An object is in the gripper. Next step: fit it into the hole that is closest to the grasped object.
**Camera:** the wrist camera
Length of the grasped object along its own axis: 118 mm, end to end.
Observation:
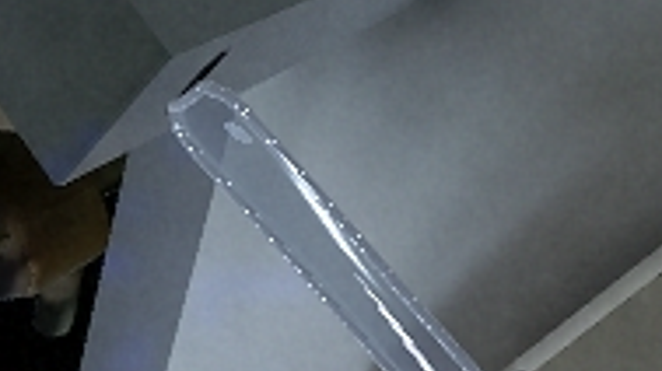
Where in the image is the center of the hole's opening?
[196, 81]
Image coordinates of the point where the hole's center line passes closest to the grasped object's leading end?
[203, 91]
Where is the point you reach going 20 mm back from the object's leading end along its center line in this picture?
[302, 226]
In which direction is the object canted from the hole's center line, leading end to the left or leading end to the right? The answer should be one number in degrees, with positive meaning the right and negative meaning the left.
-4
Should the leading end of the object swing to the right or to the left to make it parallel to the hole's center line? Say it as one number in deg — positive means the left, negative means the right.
-4
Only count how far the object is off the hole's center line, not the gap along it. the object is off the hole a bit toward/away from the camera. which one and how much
toward, 5.9 mm
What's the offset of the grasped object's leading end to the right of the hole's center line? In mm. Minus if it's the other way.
-1.9
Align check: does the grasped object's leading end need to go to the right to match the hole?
yes
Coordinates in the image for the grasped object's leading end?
[183, 93]
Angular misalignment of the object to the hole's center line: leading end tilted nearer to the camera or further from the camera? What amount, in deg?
19 degrees nearer
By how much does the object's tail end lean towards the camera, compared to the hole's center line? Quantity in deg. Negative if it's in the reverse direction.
-19
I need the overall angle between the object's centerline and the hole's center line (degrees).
20
